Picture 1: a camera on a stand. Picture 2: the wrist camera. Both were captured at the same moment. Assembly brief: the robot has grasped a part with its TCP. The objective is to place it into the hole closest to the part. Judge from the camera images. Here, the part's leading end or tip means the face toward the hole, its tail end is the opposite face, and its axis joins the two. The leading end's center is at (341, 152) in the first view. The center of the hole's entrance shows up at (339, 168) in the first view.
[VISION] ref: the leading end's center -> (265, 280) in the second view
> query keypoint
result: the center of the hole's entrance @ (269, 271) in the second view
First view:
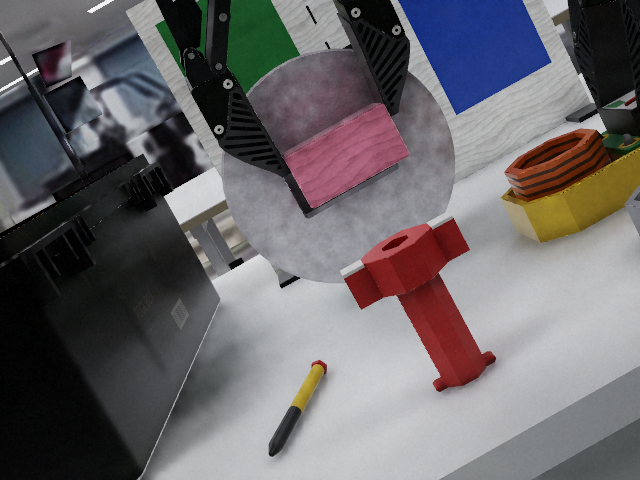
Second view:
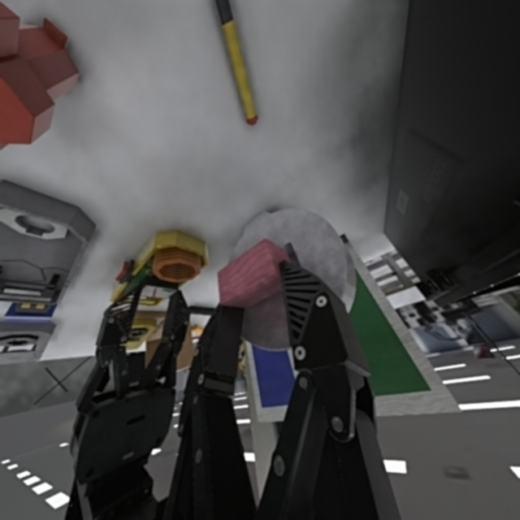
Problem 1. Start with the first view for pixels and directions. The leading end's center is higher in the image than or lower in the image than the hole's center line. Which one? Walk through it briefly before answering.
Leading end at (341, 152), hole at (339, 168)
Gap along the axis ≈ 3.3 mm
Pushed straight in, it lands at (340, 152)
Its miss has a component of 16.7 px toward the top of the picture
Scale that way ≈ 1.65 px/mm
Offset = 16.7 / 1.65 = 10.1 mm
=> higher
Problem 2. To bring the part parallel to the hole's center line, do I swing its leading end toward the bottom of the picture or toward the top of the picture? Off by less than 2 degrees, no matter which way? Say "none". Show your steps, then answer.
Leading end at (341, 152)
30 mm back along its center line: (346, 155)
If it were straight, that would be at (346, 156)
The difference has a component of 0.5 px toward the top of the picture
At about 1.76 px/mm, that's 0.5 / 1.76 = 0.3 mm
Its tail end leans asin(0.3 / 30) = 1° that way, so its leading end points toward the bottom of the picture
=> none
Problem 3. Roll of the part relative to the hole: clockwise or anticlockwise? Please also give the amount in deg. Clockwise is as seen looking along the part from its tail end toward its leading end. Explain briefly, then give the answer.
Across its leading end, its midline runs from (294, 178) to (387, 126)
Matched to the hole, that would run from (294, 178) to (387, 126)
So it's rolled about 0°
=> 0 degrees
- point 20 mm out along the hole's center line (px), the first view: (343, 172)
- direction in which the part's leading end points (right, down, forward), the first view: [-0.09, -0.16, 0.98]
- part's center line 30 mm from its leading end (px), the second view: (244, 273)
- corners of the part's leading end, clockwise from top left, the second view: (240, 279), (286, 250), (298, 282), (245, 308)
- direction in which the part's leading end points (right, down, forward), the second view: [0.63, 0.29, 0.72]
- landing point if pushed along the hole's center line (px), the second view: (267, 281)
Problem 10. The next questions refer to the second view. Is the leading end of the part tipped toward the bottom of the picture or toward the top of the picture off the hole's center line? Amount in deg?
up, 1 degree
